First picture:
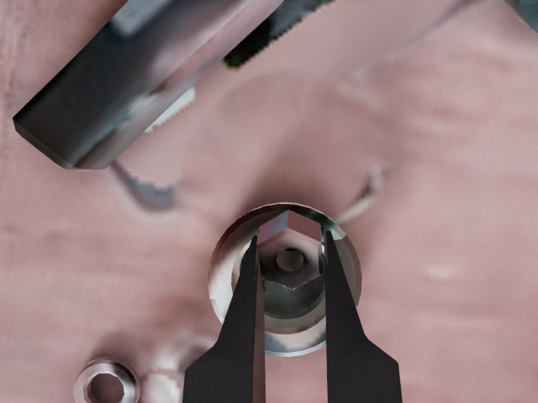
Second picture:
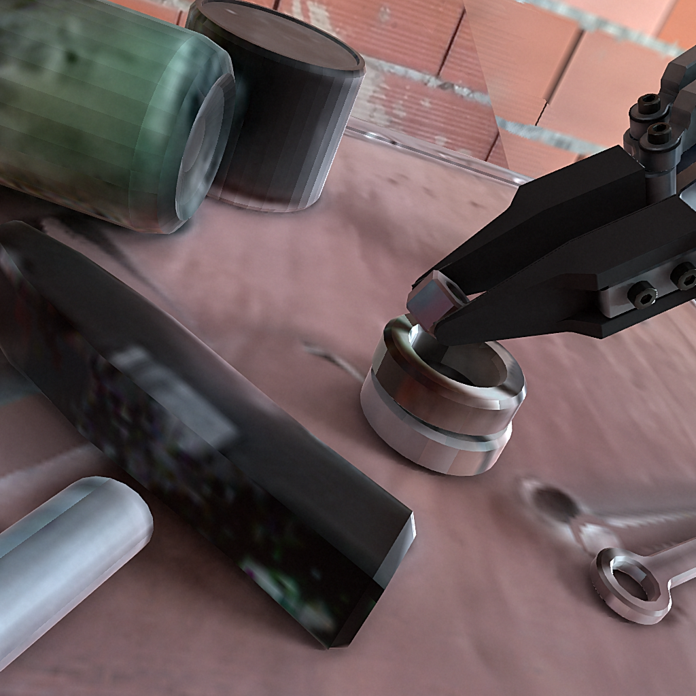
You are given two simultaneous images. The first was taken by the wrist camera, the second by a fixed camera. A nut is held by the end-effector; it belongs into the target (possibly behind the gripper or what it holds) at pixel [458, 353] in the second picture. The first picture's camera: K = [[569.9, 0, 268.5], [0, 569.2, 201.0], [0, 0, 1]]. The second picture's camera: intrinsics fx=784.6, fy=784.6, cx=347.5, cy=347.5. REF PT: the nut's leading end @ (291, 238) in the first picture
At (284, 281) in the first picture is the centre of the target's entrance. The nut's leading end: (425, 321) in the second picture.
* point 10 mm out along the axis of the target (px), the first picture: (283, 289)
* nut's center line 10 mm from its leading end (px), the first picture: (289, 261)
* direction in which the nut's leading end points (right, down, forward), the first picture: [0.06, -0.44, 0.90]
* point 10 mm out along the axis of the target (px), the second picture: (475, 320)
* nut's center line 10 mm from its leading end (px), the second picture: (456, 292)
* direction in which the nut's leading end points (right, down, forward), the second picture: [-0.68, 0.65, 0.34]
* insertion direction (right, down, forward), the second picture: [-0.34, 0.79, 0.52]
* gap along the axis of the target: 0.0064 m
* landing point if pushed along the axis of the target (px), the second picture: (415, 342)
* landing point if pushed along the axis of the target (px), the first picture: (291, 235)
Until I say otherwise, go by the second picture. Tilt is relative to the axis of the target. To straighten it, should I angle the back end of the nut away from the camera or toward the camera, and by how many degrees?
Toward the camera, 12 degrees
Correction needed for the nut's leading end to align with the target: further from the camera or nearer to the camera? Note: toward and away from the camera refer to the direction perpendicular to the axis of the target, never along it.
further
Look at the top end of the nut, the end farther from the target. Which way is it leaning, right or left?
Right
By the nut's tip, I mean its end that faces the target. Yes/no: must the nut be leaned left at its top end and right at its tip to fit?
yes
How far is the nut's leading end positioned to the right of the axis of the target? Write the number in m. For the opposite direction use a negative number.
-0.0104
